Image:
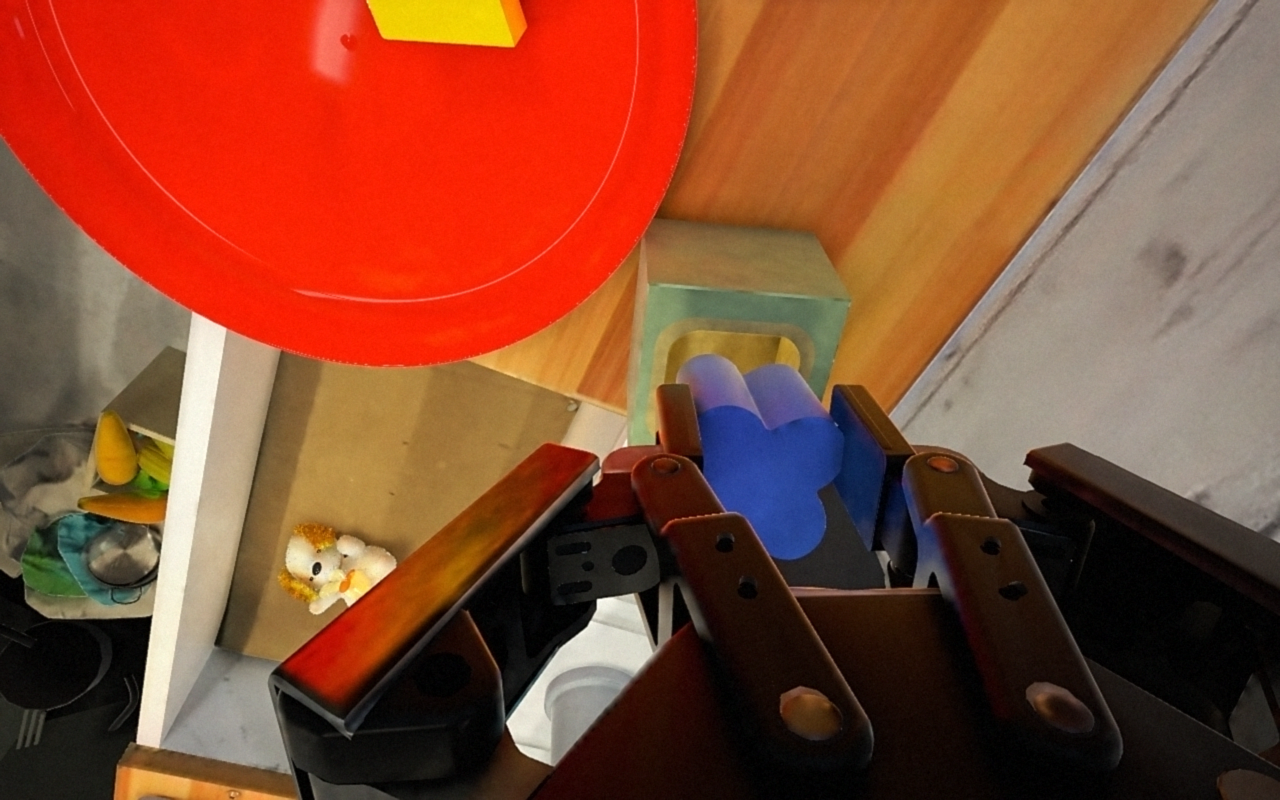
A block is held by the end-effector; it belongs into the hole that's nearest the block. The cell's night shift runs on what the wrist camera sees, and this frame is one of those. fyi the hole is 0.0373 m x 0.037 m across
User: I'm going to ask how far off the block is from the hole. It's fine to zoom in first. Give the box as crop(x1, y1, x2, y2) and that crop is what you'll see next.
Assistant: crop(540, 270, 880, 610)
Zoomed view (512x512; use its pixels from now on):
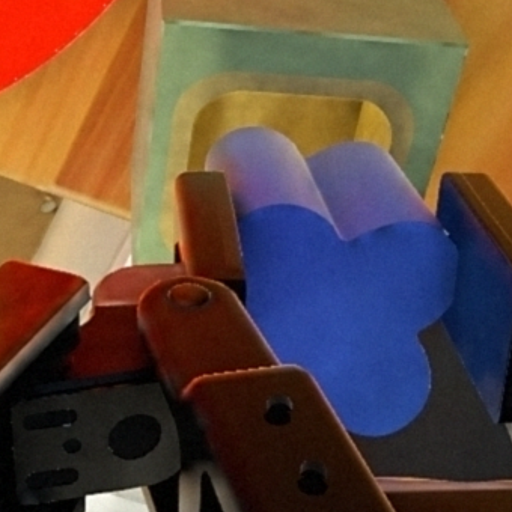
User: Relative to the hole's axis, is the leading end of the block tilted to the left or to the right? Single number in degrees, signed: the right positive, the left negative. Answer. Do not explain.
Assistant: -3
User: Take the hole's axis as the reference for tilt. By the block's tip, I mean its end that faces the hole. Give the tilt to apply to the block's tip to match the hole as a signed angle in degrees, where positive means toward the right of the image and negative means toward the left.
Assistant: +3°
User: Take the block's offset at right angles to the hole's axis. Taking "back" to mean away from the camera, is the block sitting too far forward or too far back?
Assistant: too far back
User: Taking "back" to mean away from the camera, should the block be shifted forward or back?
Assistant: forward
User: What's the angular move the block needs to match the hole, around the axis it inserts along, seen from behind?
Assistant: 4 degrees counterclockwise
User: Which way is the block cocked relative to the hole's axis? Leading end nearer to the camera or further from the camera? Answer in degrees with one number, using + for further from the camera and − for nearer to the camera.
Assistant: +14
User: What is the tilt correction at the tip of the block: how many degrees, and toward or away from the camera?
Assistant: 14° toward the camera
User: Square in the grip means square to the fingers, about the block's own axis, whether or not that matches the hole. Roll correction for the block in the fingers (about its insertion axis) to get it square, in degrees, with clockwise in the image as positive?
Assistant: -9°
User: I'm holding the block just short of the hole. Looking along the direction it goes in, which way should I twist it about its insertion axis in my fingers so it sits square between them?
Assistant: Counterclockwise
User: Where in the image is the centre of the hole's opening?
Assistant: [283, 180]
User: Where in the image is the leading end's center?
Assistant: [291, 226]
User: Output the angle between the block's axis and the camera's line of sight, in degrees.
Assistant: 23°
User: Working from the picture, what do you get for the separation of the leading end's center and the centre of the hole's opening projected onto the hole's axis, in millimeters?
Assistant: 11.6 mm
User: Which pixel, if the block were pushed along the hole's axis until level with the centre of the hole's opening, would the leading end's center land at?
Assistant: [284, 190]
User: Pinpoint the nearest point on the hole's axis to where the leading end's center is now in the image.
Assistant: [290, 216]
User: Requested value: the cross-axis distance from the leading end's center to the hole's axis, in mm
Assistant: 2.3 mm
